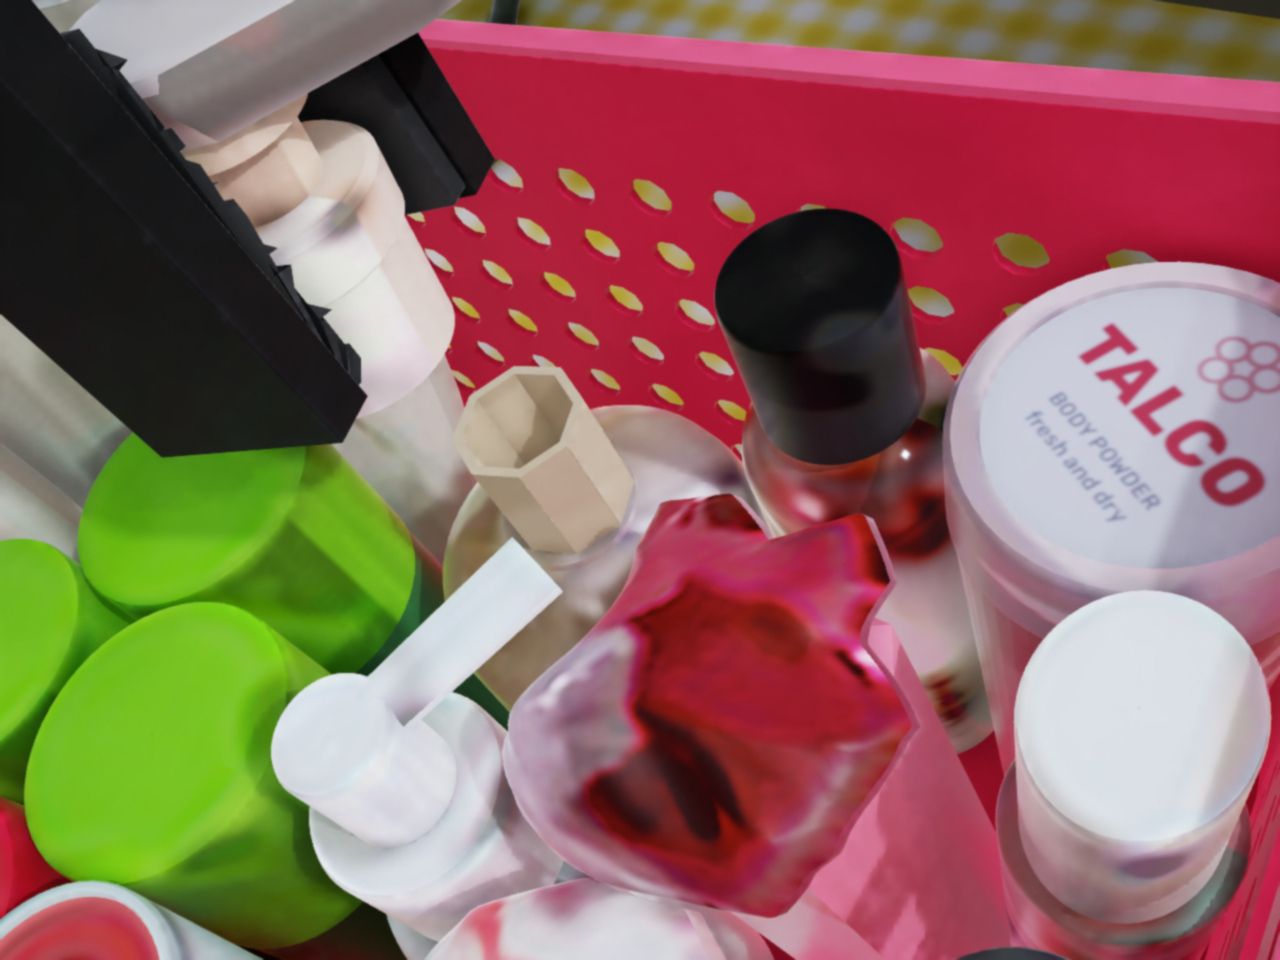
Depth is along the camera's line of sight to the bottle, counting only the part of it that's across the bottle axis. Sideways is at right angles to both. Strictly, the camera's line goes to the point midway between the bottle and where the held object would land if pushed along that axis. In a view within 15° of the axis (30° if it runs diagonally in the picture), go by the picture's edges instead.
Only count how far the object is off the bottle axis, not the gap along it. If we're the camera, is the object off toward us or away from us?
toward us
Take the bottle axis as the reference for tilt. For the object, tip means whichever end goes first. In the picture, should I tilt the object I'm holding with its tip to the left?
No
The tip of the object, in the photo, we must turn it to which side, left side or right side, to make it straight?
right
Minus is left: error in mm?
-10.1 mm
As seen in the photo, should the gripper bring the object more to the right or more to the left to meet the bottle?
It should bring it more to the right.
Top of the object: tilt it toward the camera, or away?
Toward
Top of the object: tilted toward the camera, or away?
Away
